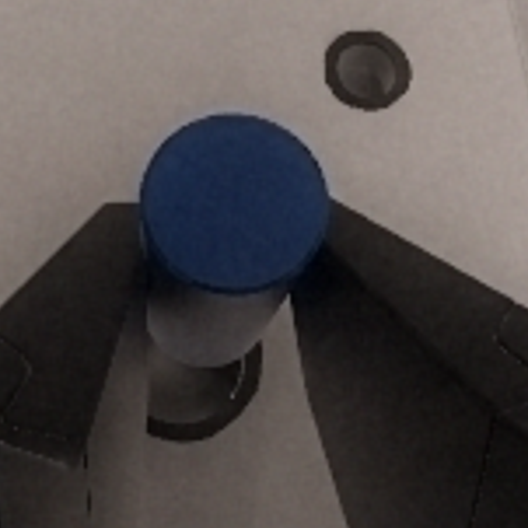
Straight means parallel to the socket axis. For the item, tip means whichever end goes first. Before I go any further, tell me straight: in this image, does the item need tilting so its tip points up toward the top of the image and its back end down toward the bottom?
Yes

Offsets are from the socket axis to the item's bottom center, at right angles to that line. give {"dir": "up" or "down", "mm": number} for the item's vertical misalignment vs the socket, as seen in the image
{"dir": "up", "mm": 6.6}

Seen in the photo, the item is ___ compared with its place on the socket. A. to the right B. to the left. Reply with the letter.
A

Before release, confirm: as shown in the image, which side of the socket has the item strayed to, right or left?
Right

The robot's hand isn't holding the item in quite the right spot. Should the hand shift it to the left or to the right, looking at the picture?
It should shift it to the left.
